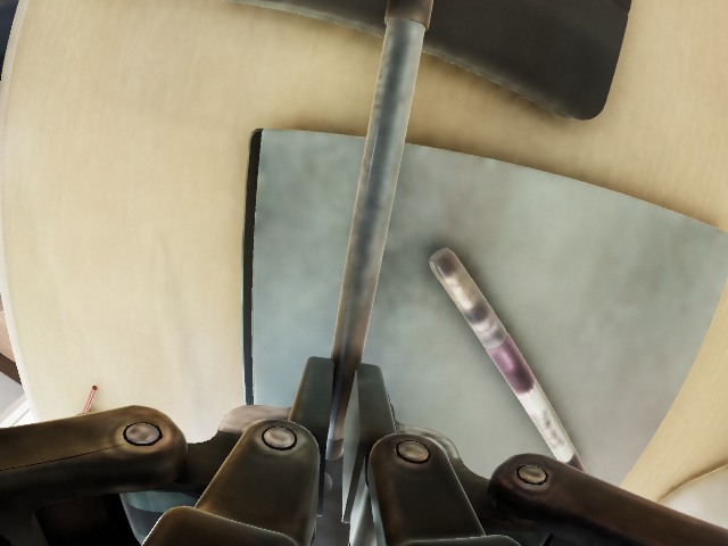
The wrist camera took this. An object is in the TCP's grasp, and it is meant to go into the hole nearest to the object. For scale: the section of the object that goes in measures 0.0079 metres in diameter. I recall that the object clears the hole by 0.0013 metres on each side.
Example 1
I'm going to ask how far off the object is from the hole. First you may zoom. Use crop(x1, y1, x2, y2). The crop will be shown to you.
crop(250, 370, 410, 530)
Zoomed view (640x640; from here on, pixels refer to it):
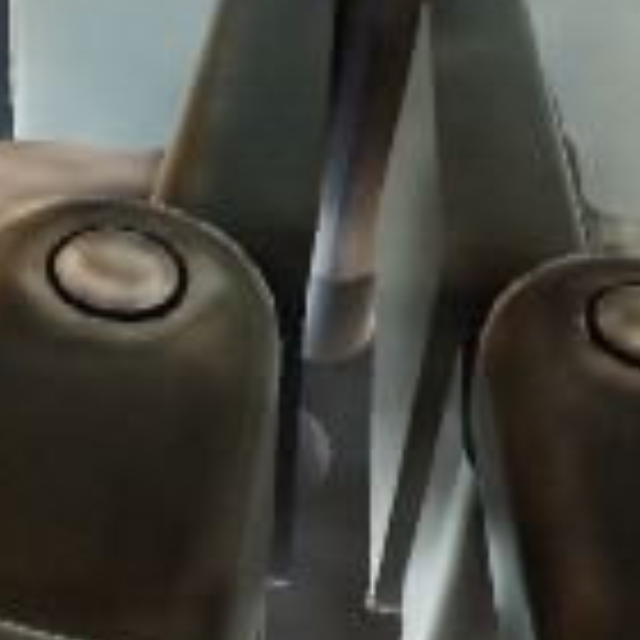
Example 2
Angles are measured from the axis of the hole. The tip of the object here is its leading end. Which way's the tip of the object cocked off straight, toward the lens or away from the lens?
Toward
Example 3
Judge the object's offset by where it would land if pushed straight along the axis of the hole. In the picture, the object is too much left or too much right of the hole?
Too much right
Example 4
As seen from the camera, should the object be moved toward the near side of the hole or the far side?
near
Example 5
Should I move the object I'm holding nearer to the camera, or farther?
I should move it nearer.
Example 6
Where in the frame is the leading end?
(318, 331)
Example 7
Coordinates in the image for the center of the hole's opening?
(267, 453)
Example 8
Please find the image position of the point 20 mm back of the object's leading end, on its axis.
(351, 145)
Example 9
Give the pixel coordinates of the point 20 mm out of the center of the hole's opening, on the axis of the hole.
(246, 359)
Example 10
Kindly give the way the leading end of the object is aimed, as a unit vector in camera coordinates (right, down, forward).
[-0.17, 0.92, 0.35]
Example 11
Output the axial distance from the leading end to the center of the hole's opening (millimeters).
18.7
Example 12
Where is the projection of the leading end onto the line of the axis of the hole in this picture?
(248, 366)
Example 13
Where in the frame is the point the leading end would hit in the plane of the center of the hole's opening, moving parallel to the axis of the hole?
(328, 421)
